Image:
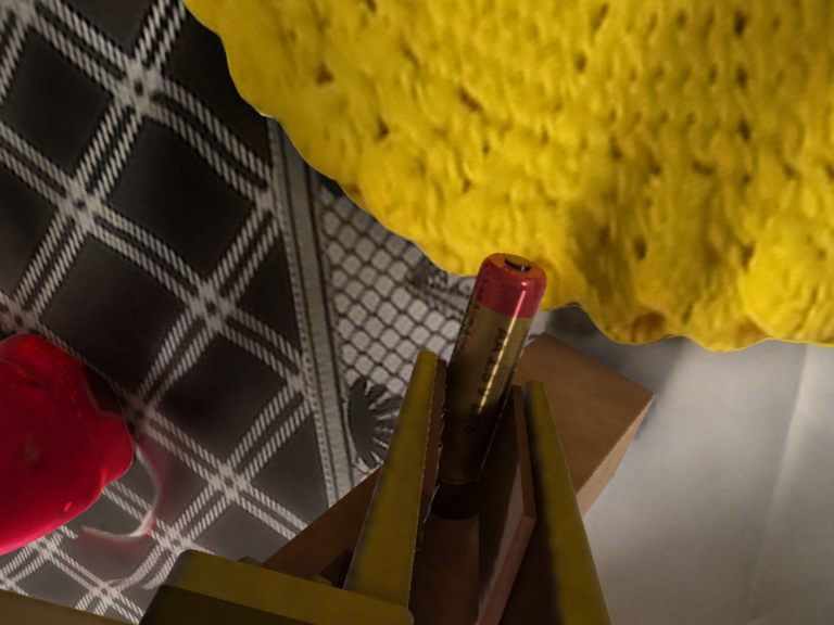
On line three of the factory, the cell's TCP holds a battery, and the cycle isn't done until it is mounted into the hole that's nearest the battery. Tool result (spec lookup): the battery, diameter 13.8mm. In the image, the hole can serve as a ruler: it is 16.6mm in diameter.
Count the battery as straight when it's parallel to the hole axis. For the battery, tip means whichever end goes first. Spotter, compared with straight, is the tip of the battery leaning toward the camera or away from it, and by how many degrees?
Toward the camera, 8.8°

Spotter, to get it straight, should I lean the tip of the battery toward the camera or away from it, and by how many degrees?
Away from the camera, 8.8°

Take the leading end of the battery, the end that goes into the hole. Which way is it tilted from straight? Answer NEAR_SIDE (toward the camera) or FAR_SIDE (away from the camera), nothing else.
NEAR_SIDE

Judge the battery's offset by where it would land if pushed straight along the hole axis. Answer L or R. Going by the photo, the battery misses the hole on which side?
L

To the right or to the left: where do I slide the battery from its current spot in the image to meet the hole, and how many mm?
To the right, 1.7 mm

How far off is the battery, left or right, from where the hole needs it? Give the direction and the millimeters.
1.7 mm left

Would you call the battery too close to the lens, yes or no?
No

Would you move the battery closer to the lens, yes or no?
Yes
